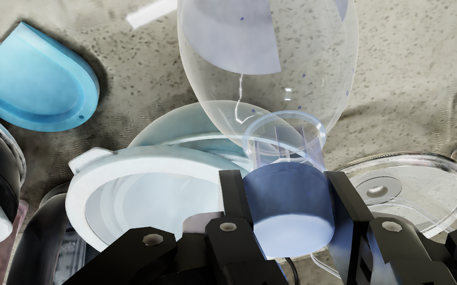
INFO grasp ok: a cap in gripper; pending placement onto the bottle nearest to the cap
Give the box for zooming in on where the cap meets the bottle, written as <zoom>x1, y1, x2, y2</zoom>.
<zoom>220, 120, 360, 260</zoom>
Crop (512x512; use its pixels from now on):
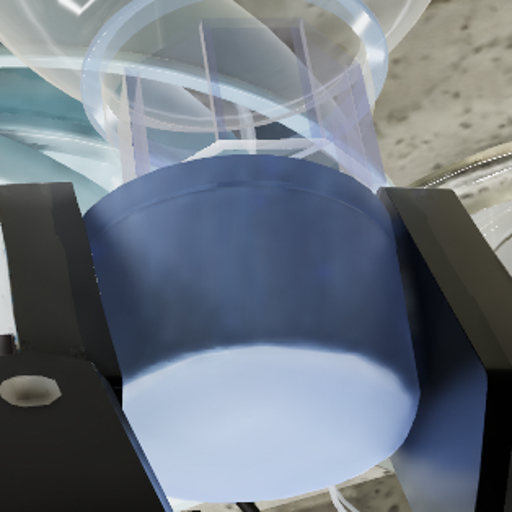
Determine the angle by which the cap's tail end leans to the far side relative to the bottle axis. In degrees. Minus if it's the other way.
1
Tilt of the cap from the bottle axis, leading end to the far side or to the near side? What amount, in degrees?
Near side, 1°
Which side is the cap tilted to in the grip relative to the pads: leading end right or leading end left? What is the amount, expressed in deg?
Right, 1°
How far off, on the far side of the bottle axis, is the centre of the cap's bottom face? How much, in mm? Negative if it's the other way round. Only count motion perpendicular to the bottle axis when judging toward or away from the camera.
-0.8
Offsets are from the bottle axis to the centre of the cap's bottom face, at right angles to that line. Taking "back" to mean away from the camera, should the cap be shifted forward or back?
back
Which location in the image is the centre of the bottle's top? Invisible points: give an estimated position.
[256, 216]
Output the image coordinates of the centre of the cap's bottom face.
[228, 250]
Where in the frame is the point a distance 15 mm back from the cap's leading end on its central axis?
[245, 394]
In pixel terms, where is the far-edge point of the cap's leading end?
[242, 334]
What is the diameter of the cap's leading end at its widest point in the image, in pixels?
328 px
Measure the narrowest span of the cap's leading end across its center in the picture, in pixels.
181 px
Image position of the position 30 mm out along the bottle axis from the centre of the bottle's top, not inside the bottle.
[303, 507]
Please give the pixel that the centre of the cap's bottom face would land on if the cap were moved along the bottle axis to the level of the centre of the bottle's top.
[223, 216]
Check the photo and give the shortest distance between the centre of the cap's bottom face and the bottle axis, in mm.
3.1 mm
